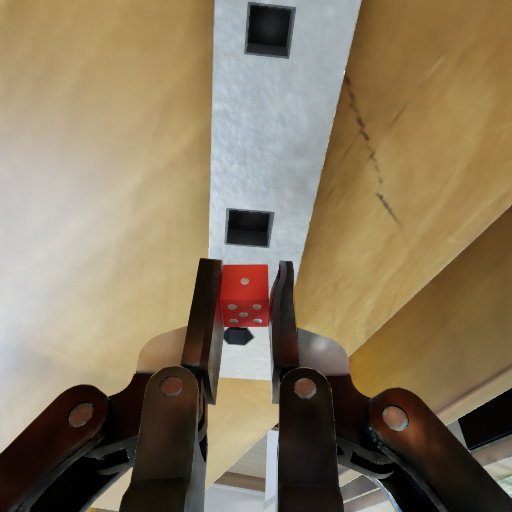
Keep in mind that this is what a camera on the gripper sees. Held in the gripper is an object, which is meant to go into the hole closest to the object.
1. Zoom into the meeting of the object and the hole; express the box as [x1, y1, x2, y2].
[180, 160, 350, 330]
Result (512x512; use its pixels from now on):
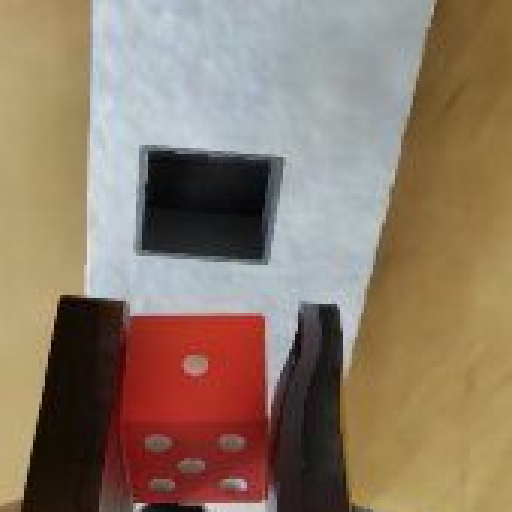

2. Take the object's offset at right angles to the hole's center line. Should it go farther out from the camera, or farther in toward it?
Farther in toward the camera, 3.1 mm.

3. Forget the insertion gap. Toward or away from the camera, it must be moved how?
Toward the camera

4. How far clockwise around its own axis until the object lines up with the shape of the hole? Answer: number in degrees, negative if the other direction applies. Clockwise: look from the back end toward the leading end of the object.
6

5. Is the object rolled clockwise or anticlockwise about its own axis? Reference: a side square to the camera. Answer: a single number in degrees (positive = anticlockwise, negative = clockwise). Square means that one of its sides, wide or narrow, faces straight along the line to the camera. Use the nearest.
3

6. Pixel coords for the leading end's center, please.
(199, 356)

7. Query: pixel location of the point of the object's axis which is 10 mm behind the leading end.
(197, 431)

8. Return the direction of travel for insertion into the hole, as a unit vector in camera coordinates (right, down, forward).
[0.02, -0.67, 0.74]

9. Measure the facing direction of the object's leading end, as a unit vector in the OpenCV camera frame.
[0.01, -0.72, 0.69]

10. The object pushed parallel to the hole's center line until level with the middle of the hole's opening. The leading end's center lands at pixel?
(205, 227)
